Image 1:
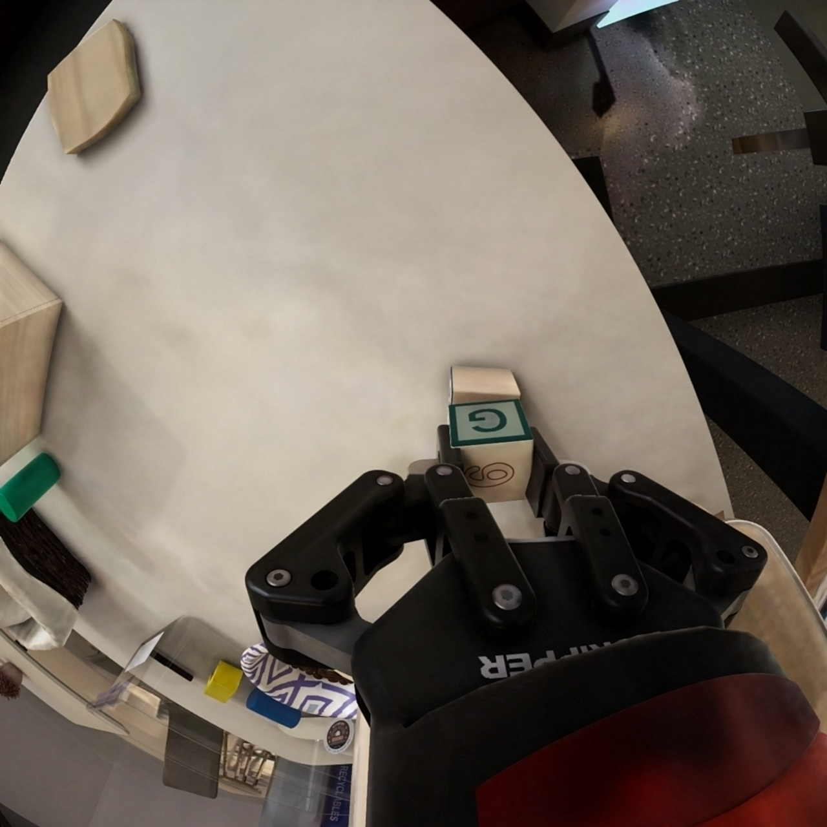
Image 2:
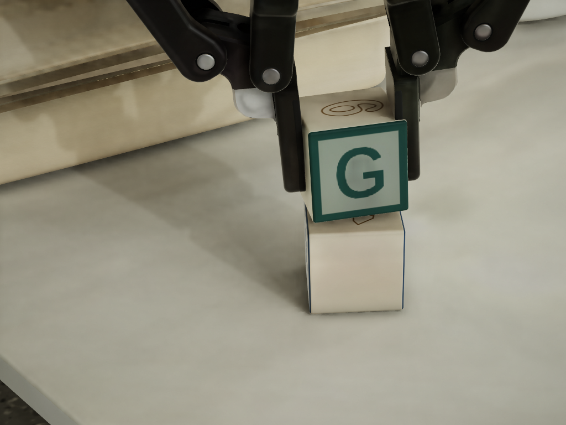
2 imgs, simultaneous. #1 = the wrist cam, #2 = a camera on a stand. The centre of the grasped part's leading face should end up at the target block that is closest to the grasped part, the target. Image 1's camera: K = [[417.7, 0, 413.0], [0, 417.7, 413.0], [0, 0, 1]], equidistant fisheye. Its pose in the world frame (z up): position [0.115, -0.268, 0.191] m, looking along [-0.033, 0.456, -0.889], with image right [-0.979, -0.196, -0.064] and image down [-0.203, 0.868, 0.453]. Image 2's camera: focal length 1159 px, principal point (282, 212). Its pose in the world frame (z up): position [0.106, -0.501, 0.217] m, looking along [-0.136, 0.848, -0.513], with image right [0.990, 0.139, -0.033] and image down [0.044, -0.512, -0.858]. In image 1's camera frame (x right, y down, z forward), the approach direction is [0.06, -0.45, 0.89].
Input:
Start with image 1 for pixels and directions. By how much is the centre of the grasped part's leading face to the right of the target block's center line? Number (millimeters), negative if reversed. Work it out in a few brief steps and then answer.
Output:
Leading end at (485, 430), target block at (483, 423)
Gap along the axis ≈ 2.9 mm
Pushed straight on, it lands at (484, 427)
Its miss has a component of 0.0 px to the right
Scale that way ≈ 2.28 px/mm
Offset = 0.0 / 2.28 = 0.0 mm
Answer: 0.0
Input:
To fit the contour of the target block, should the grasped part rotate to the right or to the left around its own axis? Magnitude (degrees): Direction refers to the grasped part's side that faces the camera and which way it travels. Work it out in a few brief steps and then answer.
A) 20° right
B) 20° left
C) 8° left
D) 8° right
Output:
Across its leading end, its midline runs from (450, 433) to (519, 427)
Matched to the target block, that would run from (450, 429) to (518, 431)
So it's rolled about 8° to the left
Answer: D
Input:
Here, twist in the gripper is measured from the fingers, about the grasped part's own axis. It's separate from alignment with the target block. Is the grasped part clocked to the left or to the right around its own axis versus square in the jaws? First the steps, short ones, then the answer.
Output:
Across its leading end, its midline runs from (450, 433) to (519, 427)
Square in the fingers, that would run from (450, 429) to (518, 431)
So it's rolled about 9° to the left
Answer: Left
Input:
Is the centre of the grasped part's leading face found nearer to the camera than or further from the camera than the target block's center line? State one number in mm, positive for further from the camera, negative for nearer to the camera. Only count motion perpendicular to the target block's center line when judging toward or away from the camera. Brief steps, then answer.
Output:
Image 1: leading end at (485, 430), target block at (483, 423)
Image 2: leading end at (350, 196), target block at (352, 207)
Let g be the gap along the axis, d the offset away from image 1's camera, and s the offset to the right in image 1
s ≈ 0.0 mm
In image 1 it looks 3.1 mm out along the axis: 0.48 g + 0.88 d = 3.1
In image 2 it looks 3.5 mm out along the axis: 0.86 g + 0.48 d - 0.17 s = 3.5
Solving: g = 3.0 mm, d = 1.9 mm
Answer: 1.9
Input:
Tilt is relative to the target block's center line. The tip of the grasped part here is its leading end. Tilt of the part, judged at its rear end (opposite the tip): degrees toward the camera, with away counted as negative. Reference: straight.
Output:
-4°
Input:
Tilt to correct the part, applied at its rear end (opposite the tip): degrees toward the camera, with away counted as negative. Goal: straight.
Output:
4°
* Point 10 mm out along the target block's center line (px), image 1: (485, 435)
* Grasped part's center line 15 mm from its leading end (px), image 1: (489, 451)
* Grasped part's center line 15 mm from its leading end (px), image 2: (348, 153)
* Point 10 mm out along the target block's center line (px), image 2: (352, 180)
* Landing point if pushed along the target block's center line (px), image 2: (350, 204)
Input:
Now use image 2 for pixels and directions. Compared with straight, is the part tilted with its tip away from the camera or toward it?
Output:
It's tilted with its tip toward the camera.
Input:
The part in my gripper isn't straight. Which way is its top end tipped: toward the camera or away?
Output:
Away from the camera.
